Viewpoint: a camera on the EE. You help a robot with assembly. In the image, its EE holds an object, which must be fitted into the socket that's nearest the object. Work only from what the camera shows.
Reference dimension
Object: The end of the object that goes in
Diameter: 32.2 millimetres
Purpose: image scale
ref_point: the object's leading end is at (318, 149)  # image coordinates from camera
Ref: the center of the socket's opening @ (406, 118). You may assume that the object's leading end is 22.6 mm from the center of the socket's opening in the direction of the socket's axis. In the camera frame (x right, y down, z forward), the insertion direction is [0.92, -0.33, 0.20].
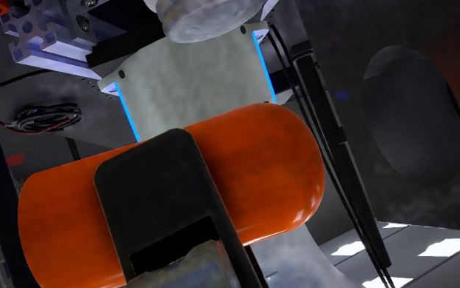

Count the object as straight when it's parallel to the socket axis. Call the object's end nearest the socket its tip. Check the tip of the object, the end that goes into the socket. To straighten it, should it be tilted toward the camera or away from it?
Away from it
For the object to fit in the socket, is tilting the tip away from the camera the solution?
Yes
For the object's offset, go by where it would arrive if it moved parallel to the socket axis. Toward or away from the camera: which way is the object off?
Away from the camera
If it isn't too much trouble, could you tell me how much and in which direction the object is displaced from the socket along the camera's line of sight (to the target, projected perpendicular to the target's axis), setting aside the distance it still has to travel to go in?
3 mm away from the camera
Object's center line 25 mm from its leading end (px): (219, 183)
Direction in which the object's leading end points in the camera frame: [0.94, -0.33, -0.07]
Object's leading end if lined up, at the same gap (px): (323, 148)
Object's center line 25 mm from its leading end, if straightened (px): (221, 185)
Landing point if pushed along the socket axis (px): (399, 119)
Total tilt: 15.6°
